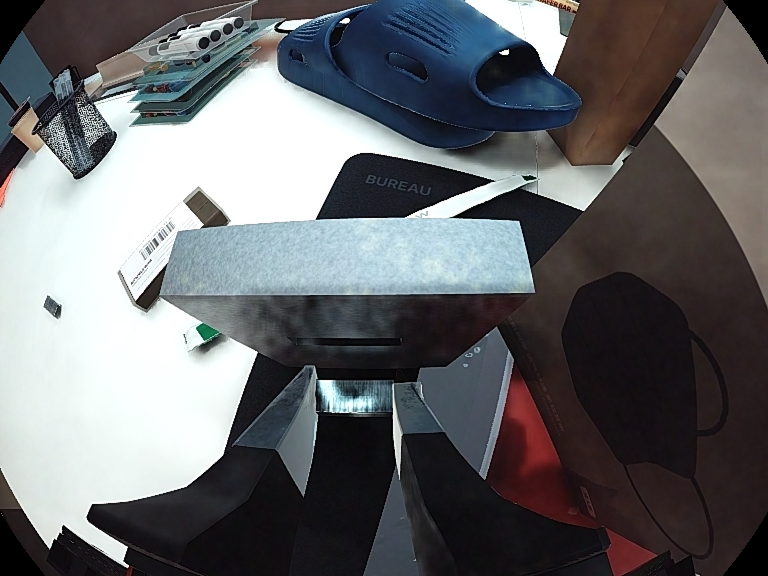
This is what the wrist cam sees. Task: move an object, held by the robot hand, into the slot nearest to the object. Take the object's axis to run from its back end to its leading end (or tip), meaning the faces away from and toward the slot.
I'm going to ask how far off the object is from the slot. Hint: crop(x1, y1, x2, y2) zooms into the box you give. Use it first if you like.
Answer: crop(190, 220, 440, 470)
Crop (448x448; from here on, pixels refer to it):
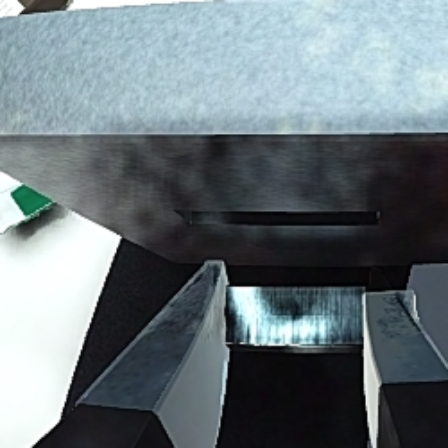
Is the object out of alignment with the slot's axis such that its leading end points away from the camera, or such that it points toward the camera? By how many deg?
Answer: away, 13 degrees
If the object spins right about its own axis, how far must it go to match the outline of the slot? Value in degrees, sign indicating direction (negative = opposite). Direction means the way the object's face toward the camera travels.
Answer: 1
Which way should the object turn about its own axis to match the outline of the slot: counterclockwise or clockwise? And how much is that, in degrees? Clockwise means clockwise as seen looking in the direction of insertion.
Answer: clockwise, 1 degree
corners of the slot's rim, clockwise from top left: (173, 210), (379, 211), (377, 225), (190, 223)
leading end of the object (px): (292, 289)
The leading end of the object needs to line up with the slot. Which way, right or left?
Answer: left
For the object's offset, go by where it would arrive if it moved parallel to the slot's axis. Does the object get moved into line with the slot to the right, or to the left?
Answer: left
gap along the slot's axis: 10 mm
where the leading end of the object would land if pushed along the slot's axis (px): (292, 241)
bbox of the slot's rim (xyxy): [173, 210, 379, 225]
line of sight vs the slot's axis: 78 degrees
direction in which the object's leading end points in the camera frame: [-0.01, -0.81, 0.58]
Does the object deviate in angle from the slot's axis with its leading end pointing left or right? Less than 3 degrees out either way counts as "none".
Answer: none
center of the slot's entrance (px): (278, 219)
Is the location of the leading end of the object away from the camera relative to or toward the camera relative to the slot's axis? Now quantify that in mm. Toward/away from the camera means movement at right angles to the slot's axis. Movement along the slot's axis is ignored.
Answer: away, 21 mm
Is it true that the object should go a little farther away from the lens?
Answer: No
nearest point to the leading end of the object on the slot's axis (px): (276, 278)
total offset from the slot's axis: 21 mm
